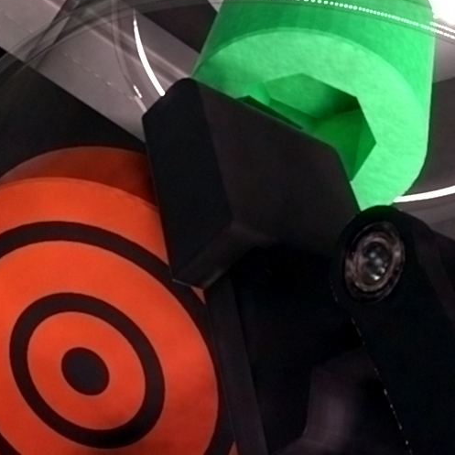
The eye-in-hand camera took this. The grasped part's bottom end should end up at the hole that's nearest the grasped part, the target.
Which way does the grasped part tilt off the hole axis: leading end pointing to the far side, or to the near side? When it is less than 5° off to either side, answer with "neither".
Far side
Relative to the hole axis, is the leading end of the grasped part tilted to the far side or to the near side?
Far side
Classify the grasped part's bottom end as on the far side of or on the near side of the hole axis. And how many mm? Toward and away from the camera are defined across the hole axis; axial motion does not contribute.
Near side, 2.0 mm
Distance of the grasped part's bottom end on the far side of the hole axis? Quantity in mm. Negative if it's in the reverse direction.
-2.0
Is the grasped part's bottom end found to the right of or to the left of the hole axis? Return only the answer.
Left
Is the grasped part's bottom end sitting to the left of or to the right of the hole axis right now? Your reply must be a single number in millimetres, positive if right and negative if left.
-6.3
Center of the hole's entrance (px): (301, 133)
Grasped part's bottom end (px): (245, 168)
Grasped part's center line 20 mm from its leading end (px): (193, 234)
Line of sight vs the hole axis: 40°
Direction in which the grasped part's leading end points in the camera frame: [0.32, -0.22, 0.92]
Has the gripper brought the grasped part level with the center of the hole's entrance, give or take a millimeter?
No
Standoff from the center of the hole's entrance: 12.8 mm
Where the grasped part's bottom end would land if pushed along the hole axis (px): (262, 111)
